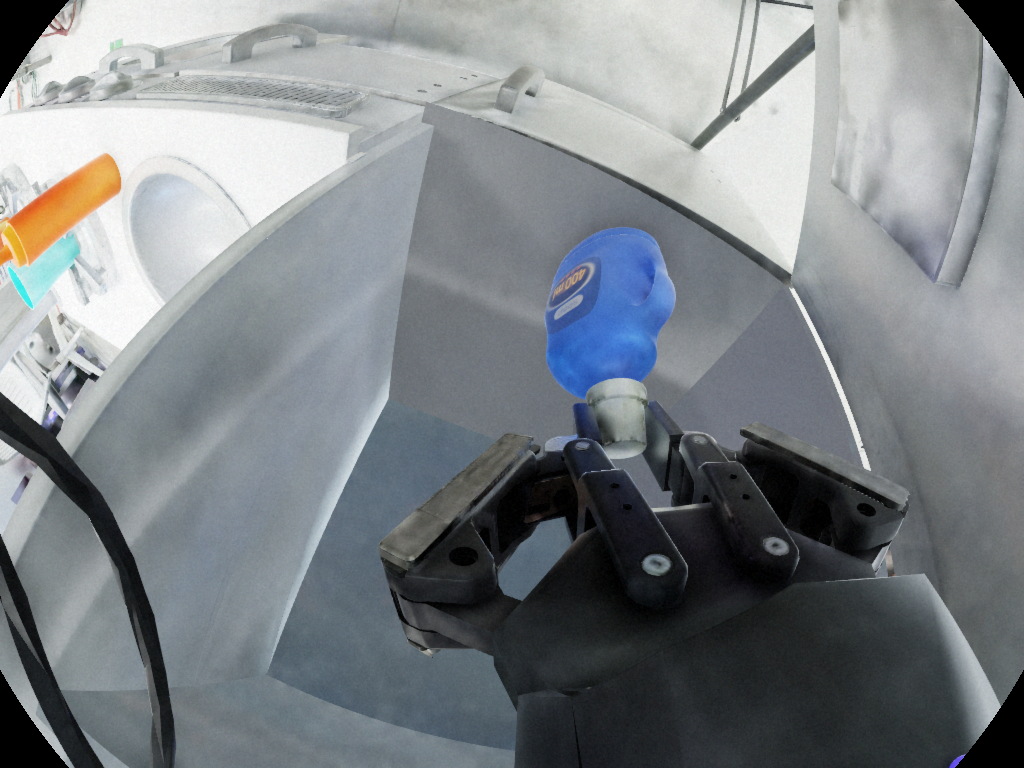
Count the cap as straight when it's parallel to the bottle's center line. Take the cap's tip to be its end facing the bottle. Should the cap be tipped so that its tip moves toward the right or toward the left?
Its tip should move toward the right.

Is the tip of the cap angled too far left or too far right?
Too far left

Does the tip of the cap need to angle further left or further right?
Further right

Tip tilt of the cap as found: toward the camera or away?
As found, the tip is tilted 12° toward the camera.

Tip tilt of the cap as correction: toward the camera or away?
As correction, the tip should be tilted 12° away from the camera.

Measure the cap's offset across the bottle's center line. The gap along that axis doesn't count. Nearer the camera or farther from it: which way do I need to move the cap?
Farther from it.

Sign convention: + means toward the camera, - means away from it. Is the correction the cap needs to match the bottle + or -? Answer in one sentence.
The correction is -.

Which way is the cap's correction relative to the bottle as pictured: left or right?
Left

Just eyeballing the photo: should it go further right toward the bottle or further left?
It should go further left.

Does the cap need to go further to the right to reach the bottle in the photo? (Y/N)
N
